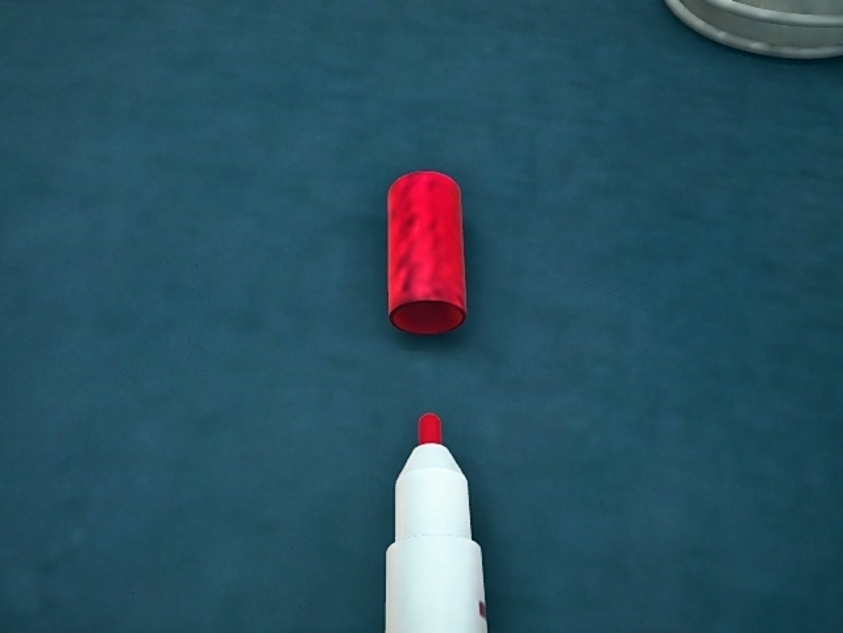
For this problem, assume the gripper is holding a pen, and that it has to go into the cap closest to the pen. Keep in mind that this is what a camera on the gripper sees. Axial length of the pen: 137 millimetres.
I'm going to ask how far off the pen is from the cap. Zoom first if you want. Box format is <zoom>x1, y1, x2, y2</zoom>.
<zoom>220, 120, 690, 590</zoom>
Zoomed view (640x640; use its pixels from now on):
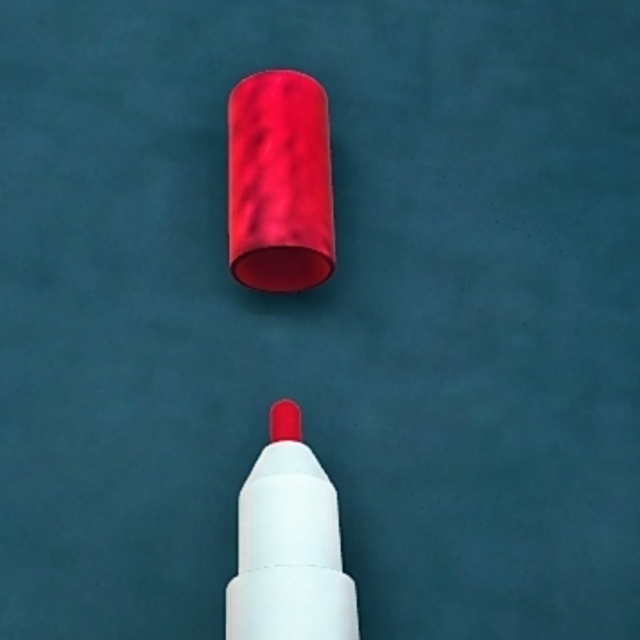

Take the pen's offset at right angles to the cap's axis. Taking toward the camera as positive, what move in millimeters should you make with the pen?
-4.2 mm

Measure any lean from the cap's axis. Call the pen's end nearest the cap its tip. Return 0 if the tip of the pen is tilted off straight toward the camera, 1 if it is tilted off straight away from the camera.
1

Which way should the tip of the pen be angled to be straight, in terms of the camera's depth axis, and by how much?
Toward the camera, 13.2°

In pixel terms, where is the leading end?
(285, 403)

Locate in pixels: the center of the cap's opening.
(282, 271)

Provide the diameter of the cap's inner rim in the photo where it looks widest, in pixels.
93 px

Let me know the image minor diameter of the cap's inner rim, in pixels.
42 px

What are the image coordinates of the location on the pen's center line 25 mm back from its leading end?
(291, 596)

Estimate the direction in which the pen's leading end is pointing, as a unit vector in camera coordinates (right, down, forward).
[-0.02, -0.77, 0.64]

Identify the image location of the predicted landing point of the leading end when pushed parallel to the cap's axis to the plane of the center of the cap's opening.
(281, 258)
